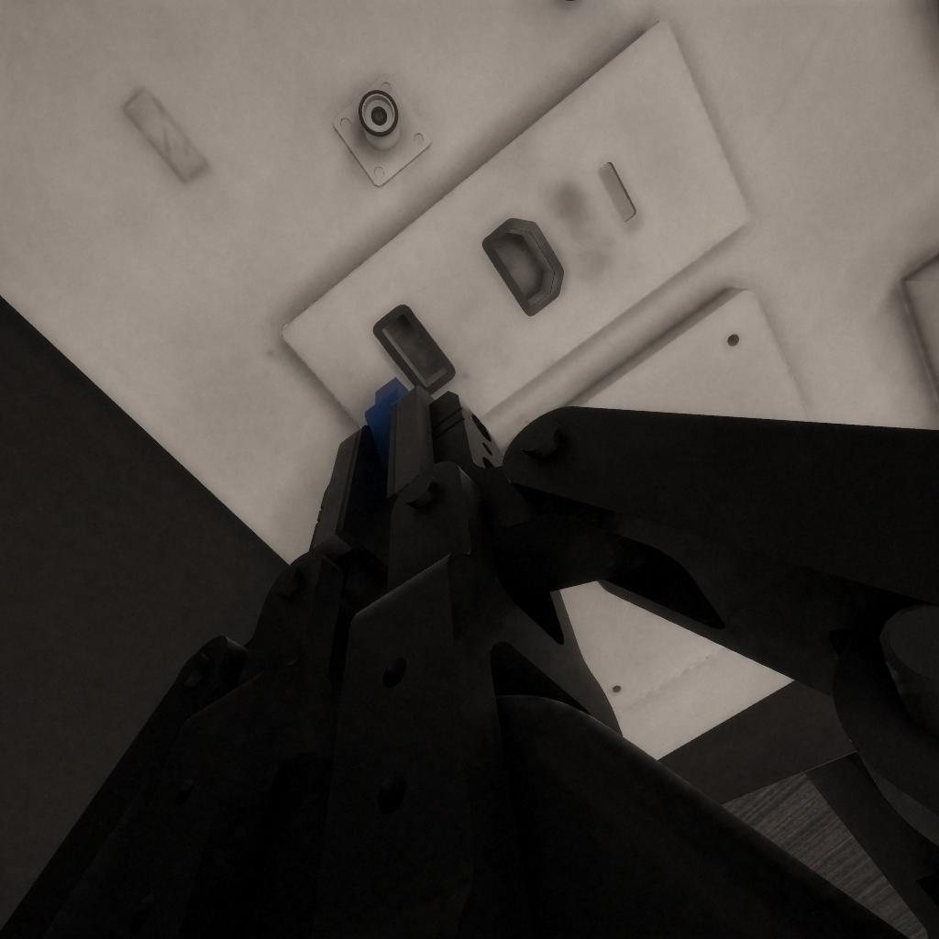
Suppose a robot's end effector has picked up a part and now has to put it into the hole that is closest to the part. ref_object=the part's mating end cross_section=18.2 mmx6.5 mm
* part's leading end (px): [409, 409]
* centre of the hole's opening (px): [415, 351]
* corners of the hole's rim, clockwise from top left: [380, 330], [403, 312], [448, 372], [426, 388]
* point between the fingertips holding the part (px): [410, 459]
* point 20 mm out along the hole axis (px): [415, 364]
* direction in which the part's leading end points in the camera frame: [-0.14, -0.59, 0.79]
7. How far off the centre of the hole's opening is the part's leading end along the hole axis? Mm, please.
Hard to tell when looking along the axis: about 4 to 19 mm. A look from the side would help.
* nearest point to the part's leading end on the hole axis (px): [415, 360]
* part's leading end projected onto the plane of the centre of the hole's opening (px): [409, 396]
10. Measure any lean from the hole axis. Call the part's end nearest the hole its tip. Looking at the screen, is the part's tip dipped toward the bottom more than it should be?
No
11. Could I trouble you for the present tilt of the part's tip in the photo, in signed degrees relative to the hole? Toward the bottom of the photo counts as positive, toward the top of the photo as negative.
-15°
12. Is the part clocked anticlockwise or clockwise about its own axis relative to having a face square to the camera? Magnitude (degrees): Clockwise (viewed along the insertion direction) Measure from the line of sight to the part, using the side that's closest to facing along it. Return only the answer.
anticlockwise, 35 degrees
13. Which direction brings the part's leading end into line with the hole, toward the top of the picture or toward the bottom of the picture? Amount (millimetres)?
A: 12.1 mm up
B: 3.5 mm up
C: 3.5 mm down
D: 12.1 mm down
A
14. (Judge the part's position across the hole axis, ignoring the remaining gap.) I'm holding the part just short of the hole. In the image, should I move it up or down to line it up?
up
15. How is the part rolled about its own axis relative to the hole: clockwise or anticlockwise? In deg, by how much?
anticlockwise, 1 degree
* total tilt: 15 degrees
